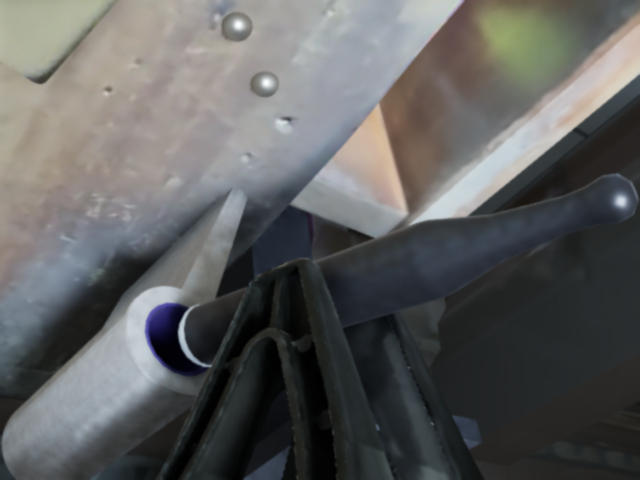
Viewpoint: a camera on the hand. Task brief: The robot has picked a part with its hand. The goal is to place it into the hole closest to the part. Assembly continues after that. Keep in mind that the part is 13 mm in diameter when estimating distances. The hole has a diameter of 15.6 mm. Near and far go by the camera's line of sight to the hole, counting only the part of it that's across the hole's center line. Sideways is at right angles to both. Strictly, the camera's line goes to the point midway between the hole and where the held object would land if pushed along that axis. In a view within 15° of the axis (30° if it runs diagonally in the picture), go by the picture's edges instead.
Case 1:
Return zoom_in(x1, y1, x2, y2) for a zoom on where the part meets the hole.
zoom_in(140, 180, 400, 440)
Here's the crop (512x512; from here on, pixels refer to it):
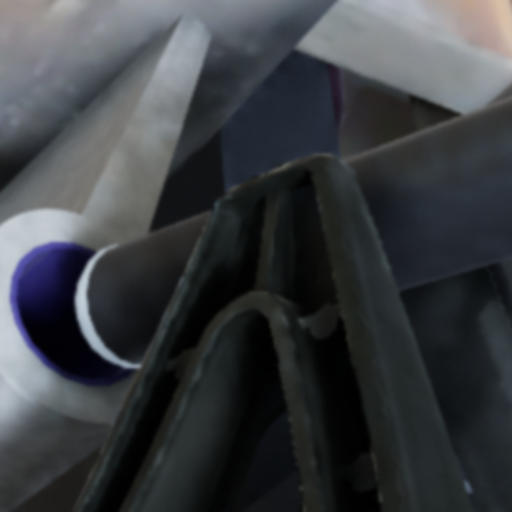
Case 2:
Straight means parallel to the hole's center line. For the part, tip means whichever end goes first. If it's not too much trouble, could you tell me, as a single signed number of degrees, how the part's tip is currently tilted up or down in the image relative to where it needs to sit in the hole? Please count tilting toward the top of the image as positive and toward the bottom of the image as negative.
+14°
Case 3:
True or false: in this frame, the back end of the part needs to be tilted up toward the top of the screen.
True
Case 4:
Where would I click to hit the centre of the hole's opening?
(81, 312)
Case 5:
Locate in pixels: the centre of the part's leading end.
(113, 311)
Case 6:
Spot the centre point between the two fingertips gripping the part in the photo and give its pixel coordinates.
(365, 213)
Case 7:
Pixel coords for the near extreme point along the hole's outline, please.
(36, 348)
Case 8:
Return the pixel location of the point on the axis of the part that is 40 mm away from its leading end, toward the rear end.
(407, 212)
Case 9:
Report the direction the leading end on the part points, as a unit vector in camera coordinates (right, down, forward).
[-0.75, 0.30, 0.58]
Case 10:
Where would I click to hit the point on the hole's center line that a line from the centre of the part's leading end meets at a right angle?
(103, 293)
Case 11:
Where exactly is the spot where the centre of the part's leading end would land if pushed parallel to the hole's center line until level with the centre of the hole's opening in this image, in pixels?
(90, 329)
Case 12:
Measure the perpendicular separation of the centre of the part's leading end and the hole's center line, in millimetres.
2.2 mm
